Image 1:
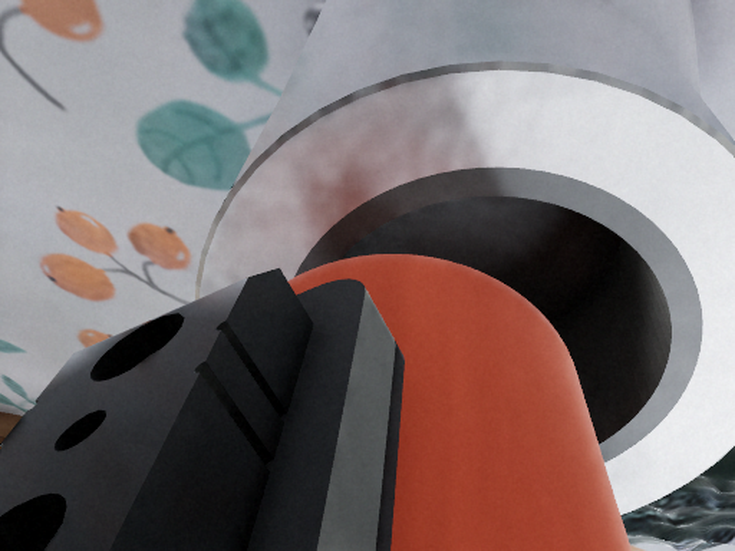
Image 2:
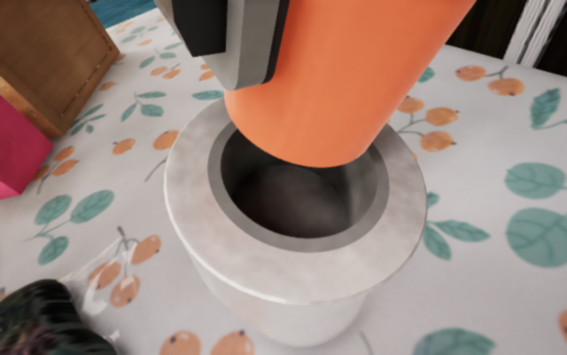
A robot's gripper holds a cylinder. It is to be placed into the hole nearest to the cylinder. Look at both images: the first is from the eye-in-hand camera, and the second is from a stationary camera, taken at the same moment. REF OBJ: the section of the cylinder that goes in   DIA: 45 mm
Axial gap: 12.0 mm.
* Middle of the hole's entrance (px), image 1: (483, 354)
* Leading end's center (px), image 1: (392, 412)
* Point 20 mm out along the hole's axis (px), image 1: (488, 469)
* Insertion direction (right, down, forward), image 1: [0.10, -0.56, 0.82]
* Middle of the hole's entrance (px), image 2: (300, 163)
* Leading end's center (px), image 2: (300, 108)
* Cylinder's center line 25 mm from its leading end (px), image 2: (331, 21)
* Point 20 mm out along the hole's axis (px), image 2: (312, 114)
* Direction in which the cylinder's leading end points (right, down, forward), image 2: [-0.22, 0.55, 0.80]
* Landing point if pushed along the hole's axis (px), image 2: (295, 136)
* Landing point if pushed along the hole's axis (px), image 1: (398, 349)
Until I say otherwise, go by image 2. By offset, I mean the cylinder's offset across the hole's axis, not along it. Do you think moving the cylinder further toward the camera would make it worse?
No
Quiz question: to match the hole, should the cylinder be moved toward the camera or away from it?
Toward it
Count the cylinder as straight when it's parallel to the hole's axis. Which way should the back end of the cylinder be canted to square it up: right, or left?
It should be canted left.
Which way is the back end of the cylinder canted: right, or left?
It's canted right.
